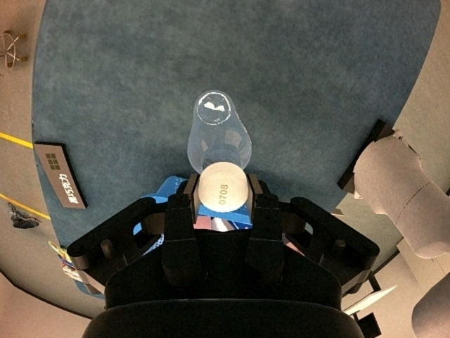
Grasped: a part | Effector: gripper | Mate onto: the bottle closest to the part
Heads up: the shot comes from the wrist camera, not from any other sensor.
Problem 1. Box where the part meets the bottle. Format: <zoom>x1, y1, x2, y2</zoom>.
<zoom>170, 120, 270, 220</zoom>
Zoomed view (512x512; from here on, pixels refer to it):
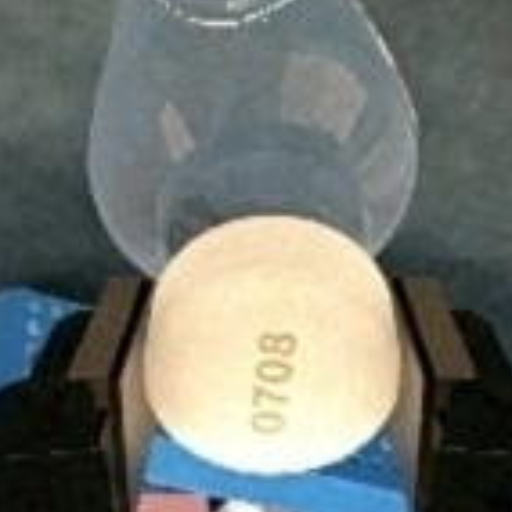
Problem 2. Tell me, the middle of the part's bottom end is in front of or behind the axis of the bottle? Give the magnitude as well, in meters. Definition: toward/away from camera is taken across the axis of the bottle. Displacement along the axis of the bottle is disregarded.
Behind, 0.005 m
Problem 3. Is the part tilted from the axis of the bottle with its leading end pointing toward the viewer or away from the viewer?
Away
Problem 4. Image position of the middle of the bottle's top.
(269, 274)
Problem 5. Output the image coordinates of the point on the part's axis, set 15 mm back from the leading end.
(272, 378)
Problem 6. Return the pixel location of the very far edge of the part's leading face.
(284, 405)
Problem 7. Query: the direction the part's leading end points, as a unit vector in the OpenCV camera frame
[-0.01, -0.53, 0.85]
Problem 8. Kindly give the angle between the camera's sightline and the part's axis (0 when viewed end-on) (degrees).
35.4°
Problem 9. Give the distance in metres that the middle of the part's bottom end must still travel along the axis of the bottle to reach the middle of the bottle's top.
0.004 m
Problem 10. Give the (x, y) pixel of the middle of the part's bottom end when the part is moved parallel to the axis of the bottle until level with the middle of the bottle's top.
(269, 298)
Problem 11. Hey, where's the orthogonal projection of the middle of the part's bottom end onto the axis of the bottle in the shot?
(272, 290)
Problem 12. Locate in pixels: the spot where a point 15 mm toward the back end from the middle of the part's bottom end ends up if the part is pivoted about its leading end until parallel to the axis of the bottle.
(280, 381)
